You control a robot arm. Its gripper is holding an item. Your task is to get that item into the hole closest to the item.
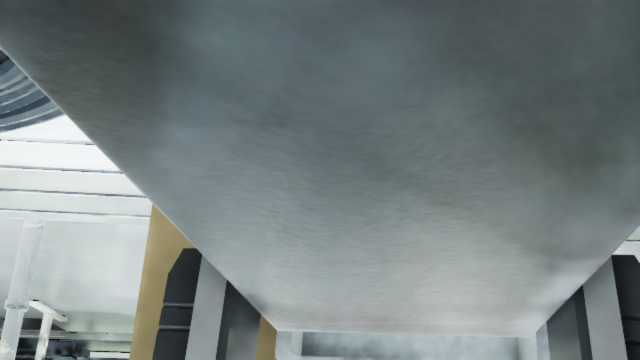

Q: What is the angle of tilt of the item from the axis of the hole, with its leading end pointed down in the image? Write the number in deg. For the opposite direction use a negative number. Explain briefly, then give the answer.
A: Leading end at [401, 291]
50 mm back along its center line: [388, 213]
If it were straight, that would be at [409, 212]
The difference has a component of 0.2 px down in the image
At about 6.23 px/mm, that's 0.2 / 6.23 = 0.0 mm
Its tail end leans asin(0.0 / 50) = 0° that way
So: 0
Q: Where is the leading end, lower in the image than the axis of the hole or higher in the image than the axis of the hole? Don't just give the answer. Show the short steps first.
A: Leading end at [401, 291], hole at [412, 315]
Gap along the axis ≈ 15.5 mm
Pushed straight in, it lands at [399, 306]
Its miss has a component of 8.6 px up in the image
Scale that way ≈ 4.17 px/mm
Offset = 8.6 / 4.17 = 2.1 mm
So: Higher
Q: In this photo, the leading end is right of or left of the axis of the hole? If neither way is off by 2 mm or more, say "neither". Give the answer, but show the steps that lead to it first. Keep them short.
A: Leading end at [401, 291], hole at [412, 315]
Gap along the axis ≈ 15.5 mm
Pushed straight in, it lands at [399, 306]
Its miss has a component of 12.2 px left
Scale that way ≈ 4.2 px/mm
Offset = 12.2 / 4.2 = 2.9 mm
So: Left
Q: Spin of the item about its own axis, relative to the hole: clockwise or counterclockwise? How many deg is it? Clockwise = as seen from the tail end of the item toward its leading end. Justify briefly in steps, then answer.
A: Across its leading end, its midline runs from [279, 289] to [530, 293]
Matched to the hole, that would run from [278, 290] to [530, 292]
So it's rolled about 1° clockwise
So: Clockwise, 1°
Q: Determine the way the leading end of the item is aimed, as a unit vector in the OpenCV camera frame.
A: [0.15, 0.39, 0.91]
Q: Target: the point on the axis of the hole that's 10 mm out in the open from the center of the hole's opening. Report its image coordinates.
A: [414, 306]
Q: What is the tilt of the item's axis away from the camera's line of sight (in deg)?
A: 14°
